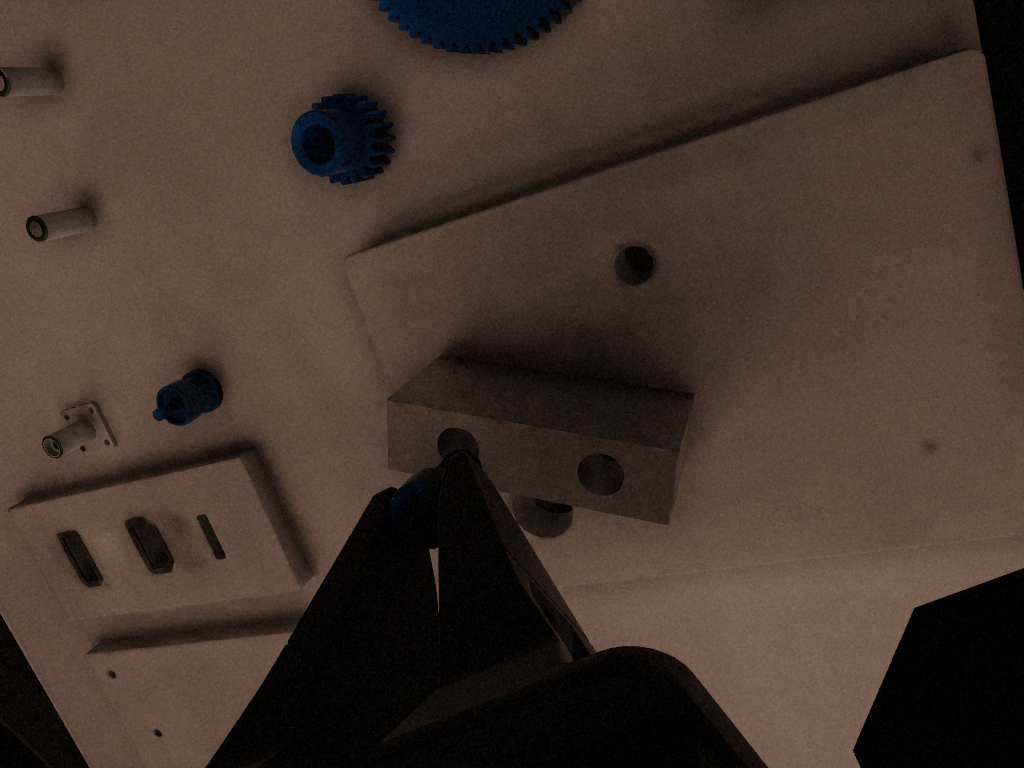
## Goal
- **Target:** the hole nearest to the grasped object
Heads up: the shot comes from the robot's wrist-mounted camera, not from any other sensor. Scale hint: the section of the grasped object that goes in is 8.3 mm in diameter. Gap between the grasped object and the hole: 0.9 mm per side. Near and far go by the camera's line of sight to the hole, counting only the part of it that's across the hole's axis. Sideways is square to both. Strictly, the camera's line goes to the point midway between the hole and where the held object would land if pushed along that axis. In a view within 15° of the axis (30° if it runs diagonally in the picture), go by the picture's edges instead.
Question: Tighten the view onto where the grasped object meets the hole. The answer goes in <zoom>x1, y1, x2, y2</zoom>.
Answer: <zoom>350, 360, 570, 580</zoom>
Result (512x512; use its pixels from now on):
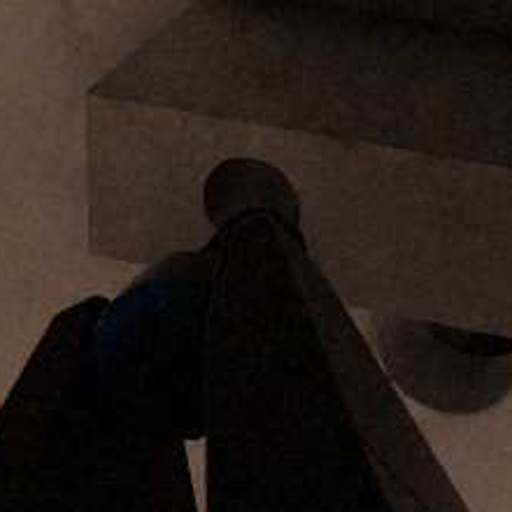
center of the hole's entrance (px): [251, 204]
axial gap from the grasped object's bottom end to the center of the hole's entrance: 12.3 mm

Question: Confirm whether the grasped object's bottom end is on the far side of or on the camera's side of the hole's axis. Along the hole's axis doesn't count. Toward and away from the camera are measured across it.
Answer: camera's side

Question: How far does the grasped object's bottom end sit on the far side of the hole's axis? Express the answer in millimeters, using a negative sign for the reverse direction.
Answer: -5.3

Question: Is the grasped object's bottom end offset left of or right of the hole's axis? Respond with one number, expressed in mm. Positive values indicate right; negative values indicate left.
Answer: 3.5

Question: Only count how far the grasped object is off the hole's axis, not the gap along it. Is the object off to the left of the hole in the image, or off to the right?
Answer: It's off to the right.
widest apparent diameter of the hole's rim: 105 px
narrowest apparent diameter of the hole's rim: 86 px
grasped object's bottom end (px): [263, 250]
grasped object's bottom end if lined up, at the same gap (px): [202, 261]

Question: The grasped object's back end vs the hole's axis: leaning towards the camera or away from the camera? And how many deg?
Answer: 12 deg towards

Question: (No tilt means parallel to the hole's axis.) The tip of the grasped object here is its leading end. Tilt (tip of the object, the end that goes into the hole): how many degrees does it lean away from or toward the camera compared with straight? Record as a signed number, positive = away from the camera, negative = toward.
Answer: 12°
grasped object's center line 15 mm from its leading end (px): [217, 304]
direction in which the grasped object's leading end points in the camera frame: [0.19, -0.19, 0.96]
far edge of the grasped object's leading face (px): [235, 282]
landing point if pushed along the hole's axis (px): [309, 193]
